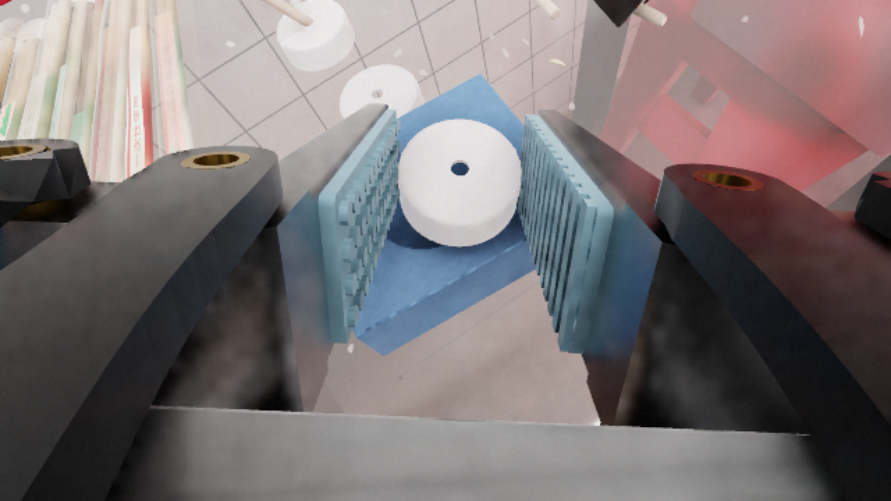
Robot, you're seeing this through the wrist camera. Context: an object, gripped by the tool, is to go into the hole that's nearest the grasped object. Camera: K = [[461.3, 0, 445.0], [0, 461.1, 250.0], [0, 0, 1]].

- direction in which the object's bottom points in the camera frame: [0.00, 0.38, 0.93]
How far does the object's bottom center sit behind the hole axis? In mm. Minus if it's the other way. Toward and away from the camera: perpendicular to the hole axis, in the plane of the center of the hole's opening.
-8
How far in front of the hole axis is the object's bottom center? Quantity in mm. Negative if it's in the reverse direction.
8
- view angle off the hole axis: 33.7°
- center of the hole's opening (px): x=427, y=192
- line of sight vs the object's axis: 29.5°
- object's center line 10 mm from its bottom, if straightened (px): x=452, y=170
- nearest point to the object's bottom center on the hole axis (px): x=421, y=177
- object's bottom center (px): x=458, y=192
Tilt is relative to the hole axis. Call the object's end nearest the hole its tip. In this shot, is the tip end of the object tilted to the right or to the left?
It's tilted to the left.
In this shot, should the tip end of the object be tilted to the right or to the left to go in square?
It should be tilted to the right.
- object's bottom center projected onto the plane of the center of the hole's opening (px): x=462, y=207
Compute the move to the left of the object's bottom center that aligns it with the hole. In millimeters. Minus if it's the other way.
8
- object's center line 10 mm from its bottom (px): x=459, y=171
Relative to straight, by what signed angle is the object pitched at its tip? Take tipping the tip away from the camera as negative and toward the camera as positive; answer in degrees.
-5.0°
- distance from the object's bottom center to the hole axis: 12 mm
